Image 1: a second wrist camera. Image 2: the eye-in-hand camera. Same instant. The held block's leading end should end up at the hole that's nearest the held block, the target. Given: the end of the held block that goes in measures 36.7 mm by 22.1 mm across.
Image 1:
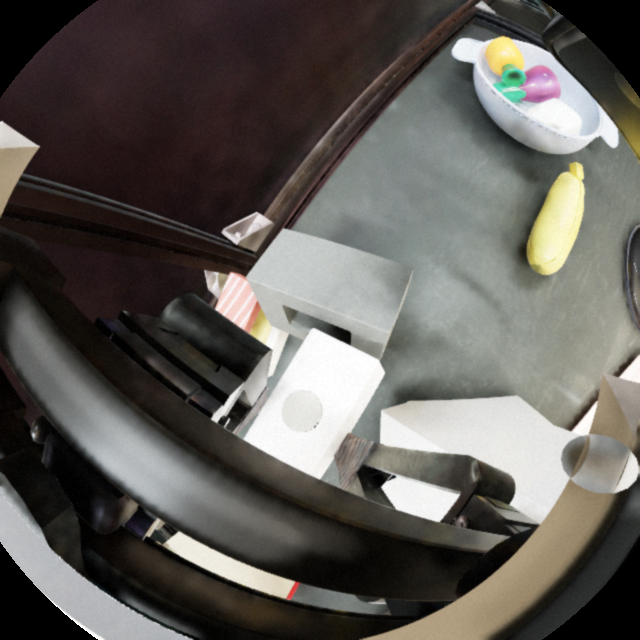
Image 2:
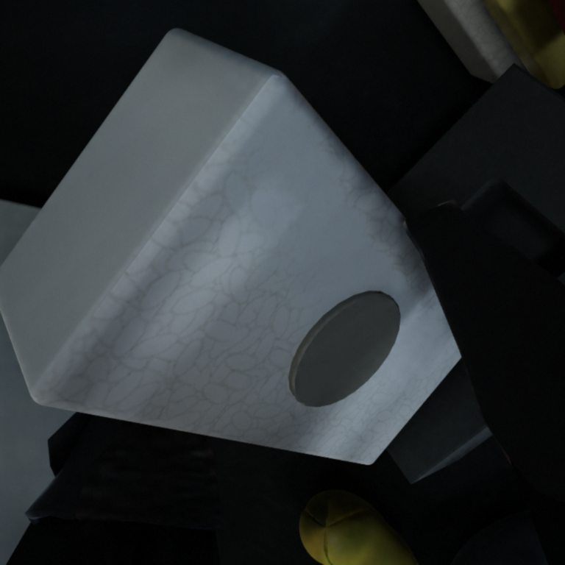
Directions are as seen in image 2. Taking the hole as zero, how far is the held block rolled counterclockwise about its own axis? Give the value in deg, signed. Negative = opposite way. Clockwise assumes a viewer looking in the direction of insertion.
+13
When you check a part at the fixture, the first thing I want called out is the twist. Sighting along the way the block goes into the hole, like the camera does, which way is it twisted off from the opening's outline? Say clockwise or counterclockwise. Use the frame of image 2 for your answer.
counterclockwise
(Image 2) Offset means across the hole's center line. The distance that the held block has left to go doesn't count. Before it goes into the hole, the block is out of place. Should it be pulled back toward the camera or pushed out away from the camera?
Pulled back
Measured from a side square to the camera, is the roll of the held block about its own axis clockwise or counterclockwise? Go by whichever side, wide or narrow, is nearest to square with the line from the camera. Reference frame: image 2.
Clockwise
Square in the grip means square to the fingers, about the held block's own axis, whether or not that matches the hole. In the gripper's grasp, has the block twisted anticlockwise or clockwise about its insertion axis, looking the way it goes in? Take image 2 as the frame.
Anticlockwise
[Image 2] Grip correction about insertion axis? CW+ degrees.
+34°
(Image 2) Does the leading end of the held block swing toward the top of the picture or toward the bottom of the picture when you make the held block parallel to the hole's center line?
Up
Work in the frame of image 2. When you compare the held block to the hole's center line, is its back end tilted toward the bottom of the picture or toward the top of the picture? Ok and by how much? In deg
11° up
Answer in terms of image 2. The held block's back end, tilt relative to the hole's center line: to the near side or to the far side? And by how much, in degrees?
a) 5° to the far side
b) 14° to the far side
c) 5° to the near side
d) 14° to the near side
a
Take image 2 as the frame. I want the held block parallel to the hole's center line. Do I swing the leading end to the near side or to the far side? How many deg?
5° to the far side
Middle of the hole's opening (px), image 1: (317, 328)
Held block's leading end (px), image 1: (350, 349)
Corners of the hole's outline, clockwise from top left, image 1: (281, 304), (351, 331), (350, 350), (289, 325)
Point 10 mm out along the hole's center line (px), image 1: (308, 344)
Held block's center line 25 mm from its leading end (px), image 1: (323, 395)
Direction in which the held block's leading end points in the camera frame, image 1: [0.52, -0.83, 0.20]
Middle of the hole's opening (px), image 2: (462, 278)
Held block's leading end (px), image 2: (391, 360)
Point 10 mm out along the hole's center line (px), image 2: (448, 270)
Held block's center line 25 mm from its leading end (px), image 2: (332, 325)
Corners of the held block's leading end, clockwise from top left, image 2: (409, 263), (495, 321), (371, 469), (304, 394)
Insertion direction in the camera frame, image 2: [0.55, 0.15, 0.82]
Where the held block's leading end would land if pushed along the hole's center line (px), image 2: (401, 361)
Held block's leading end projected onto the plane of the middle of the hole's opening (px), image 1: (354, 339)
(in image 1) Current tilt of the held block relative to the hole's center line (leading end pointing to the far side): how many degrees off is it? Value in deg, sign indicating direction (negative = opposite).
-11
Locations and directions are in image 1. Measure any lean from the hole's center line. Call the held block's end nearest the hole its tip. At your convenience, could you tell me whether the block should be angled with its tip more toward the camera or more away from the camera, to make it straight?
Away
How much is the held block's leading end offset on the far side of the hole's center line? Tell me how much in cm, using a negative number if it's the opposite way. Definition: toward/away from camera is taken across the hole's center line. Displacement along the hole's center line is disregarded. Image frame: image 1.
-0.90
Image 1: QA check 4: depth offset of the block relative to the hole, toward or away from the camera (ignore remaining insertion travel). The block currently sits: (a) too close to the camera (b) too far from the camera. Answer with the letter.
a
